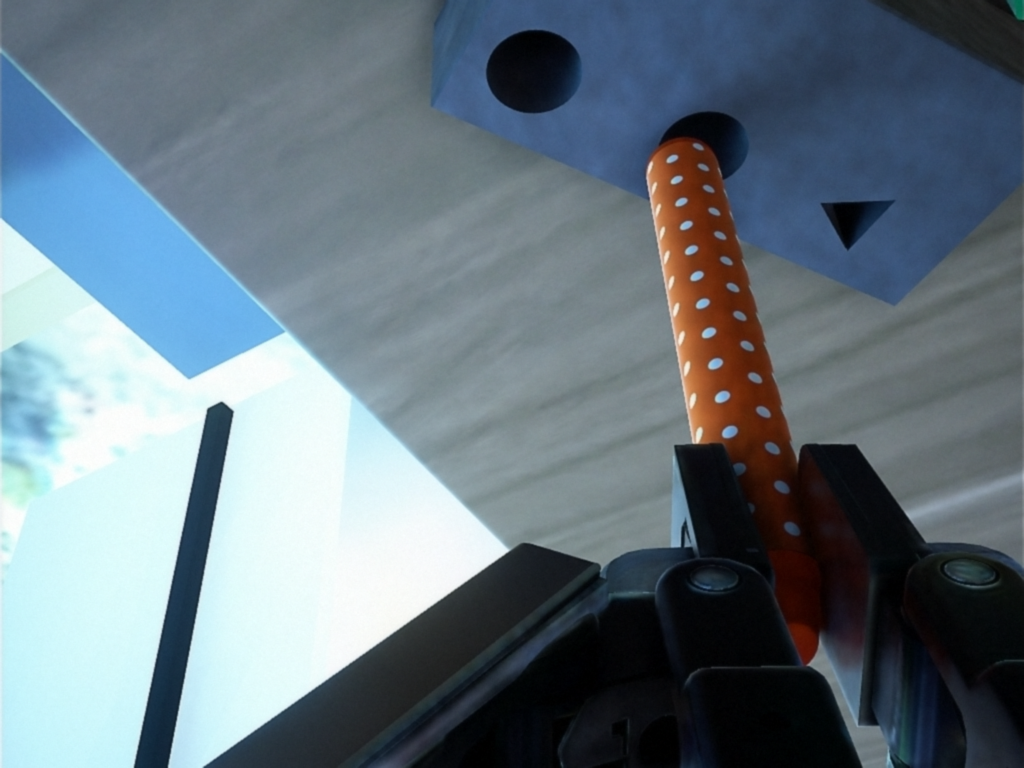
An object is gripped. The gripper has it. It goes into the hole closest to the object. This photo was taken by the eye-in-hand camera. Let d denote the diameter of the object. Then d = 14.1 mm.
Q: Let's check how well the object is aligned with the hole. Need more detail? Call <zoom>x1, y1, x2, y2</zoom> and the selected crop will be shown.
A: <zoom>530, 0, 900, 370</zoom>
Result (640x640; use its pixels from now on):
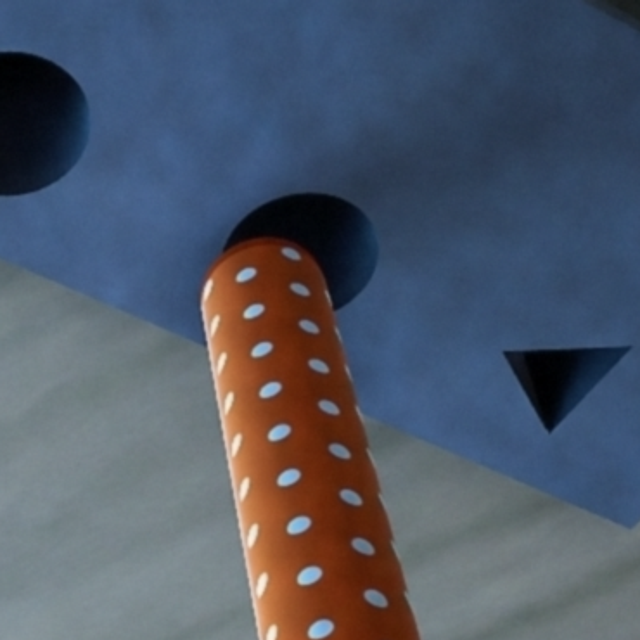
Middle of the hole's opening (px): (299, 259)
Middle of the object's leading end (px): (261, 289)
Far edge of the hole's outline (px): (311, 319)
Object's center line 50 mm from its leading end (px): (320, 557)
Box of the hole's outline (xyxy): [221, 192, 378, 322]
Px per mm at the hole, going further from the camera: 6.9
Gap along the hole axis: 6.4 mm
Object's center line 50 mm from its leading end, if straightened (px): (319, 601)
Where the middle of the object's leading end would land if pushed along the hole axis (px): (255, 255)
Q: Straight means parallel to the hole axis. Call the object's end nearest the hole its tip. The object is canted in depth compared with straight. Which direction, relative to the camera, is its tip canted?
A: Away from the camera
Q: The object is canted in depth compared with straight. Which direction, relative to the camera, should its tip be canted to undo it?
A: Toward the camera
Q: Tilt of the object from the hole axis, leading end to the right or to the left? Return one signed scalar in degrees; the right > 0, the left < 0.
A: -1
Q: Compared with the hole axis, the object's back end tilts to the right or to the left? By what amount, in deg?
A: Right, 1°
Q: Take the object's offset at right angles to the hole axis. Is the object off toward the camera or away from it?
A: toward
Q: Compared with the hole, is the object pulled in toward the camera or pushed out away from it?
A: Pulled in
